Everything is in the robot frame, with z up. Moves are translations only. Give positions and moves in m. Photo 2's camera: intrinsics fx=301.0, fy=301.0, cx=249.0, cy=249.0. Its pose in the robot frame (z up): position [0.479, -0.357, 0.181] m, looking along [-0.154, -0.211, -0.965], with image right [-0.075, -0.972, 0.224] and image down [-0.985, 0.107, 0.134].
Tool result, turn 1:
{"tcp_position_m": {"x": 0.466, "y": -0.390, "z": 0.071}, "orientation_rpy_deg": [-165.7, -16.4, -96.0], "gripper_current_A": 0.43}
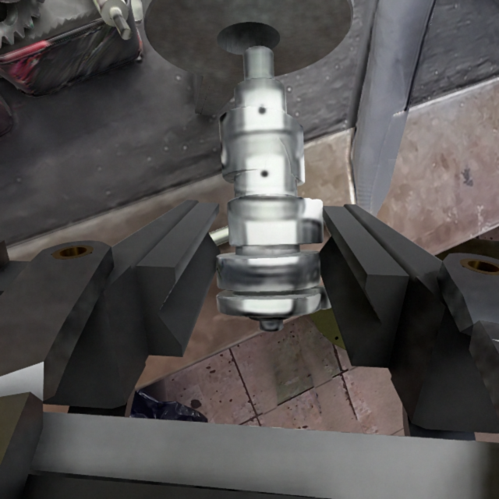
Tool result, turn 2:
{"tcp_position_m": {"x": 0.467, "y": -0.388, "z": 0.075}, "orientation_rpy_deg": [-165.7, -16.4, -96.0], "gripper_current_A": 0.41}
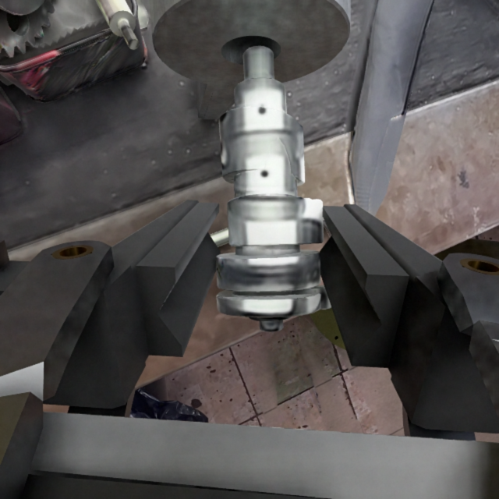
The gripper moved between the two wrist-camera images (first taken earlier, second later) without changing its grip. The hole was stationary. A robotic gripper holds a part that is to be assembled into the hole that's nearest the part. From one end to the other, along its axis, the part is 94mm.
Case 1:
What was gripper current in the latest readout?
0.41 A

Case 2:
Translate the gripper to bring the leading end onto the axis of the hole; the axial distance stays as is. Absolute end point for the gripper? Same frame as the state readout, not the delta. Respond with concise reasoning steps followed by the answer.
Now at {"x": 0.467, "y": -0.388, "z": 0.075}
Move by {"x": 0.000, "y": 0.002, "z": 0.000}
x: 0.467 + 0.000 = 0.467
y: -0.388 + 0.002 = -0.386
z: 0.075 + 0.000 = 0.075
So: {"x": 0.467, "y": -0.386, "z": 0.075}

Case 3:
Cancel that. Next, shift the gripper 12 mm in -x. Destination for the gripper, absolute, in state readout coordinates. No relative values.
{"x": 0.455, "y": -0.388, "z": 0.075}
